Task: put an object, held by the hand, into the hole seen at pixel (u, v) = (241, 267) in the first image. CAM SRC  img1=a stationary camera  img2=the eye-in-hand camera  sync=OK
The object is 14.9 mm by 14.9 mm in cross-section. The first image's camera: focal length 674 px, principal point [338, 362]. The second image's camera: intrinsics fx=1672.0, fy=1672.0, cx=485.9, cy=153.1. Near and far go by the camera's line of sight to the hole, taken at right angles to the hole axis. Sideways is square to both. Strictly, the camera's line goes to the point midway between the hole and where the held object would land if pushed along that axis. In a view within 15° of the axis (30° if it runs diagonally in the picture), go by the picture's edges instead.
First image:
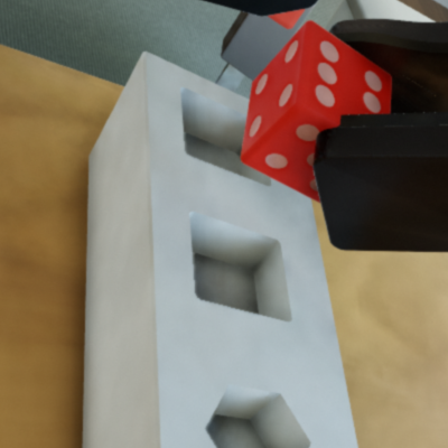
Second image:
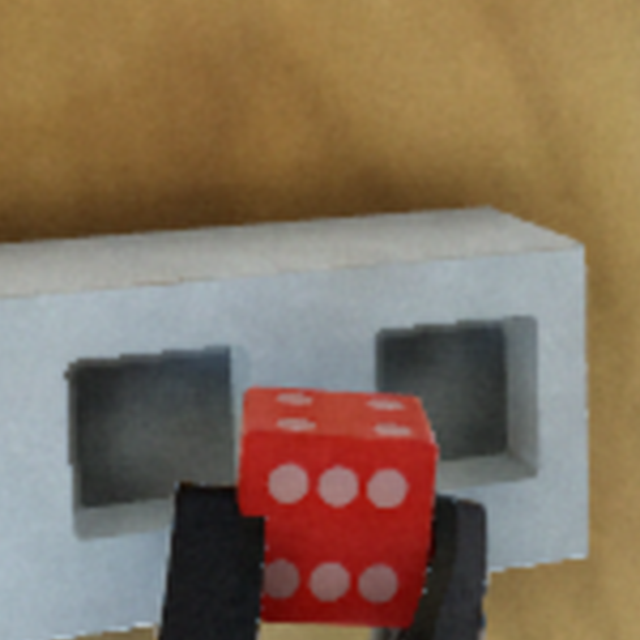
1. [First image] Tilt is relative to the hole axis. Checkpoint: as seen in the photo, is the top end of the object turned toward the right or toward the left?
right

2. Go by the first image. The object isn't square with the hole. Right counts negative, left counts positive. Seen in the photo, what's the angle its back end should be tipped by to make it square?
7°

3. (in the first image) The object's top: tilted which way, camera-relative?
Toward the camera.

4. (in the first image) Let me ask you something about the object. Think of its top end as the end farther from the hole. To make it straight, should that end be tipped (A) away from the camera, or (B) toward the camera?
A

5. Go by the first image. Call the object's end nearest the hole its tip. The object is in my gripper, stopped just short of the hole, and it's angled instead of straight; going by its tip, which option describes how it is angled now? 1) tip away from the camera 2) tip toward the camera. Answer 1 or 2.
1

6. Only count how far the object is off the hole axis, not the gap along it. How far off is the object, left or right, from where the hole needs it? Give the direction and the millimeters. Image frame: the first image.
6.3 mm left

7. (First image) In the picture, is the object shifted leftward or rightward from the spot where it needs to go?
It's shifted leftward.

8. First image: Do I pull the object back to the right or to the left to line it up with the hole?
right

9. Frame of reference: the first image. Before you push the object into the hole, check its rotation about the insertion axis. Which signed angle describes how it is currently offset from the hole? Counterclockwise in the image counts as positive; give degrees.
-7°

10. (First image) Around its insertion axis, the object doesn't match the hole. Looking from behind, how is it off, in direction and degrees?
Clockwise by 7°

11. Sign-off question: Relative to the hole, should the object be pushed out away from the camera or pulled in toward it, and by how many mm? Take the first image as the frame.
In toward the camera, 9.0 mm
